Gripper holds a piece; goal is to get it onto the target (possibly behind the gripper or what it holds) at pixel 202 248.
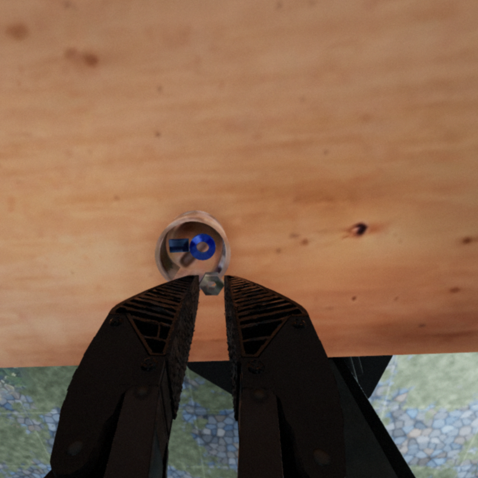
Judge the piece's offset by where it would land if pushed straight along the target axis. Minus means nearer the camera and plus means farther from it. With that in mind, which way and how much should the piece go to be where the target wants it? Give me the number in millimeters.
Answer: -10 mm
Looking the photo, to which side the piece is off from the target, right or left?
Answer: Right
